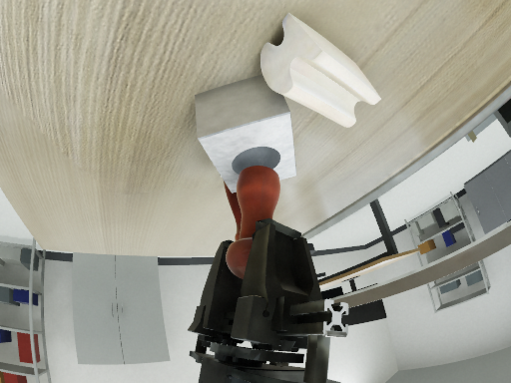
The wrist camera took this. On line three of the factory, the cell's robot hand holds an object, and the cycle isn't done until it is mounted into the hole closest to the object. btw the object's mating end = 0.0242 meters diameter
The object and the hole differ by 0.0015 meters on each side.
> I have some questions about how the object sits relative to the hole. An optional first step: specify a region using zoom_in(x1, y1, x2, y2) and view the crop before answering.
zoom_in(190, 140, 300, 250)
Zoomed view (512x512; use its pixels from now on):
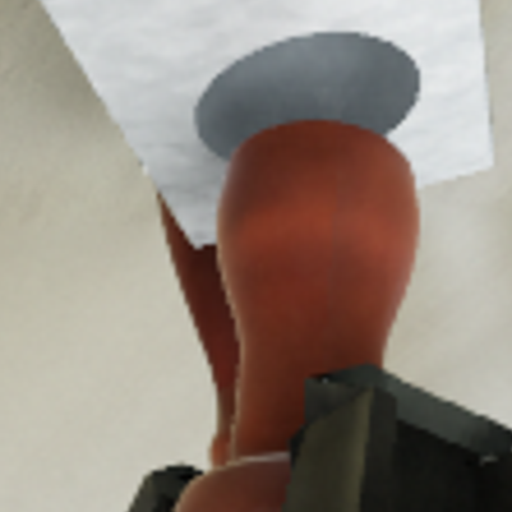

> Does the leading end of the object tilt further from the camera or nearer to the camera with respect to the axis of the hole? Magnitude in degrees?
further, 6°

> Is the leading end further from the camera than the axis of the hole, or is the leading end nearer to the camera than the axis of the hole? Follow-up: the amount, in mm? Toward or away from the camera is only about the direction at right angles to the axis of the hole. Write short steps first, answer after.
Leading end at [320, 175], hole at [308, 105]
Gap along the axis ≈ 4.2 mm
Pushed straight in, it lands at [313, 147]
Its miss has a component of 41.5 px further from the camera
Scale that way ≈ 4.54 px/mm
Offset = 41.5 / 4.54 = 9.1 mm
Answer: further, 9.1 mm
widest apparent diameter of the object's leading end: 190 px
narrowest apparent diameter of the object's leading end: 112 px
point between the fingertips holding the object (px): [313, 448]
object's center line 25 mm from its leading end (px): [312, 358]
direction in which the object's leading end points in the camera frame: [0.04, -0.84, 0.54]
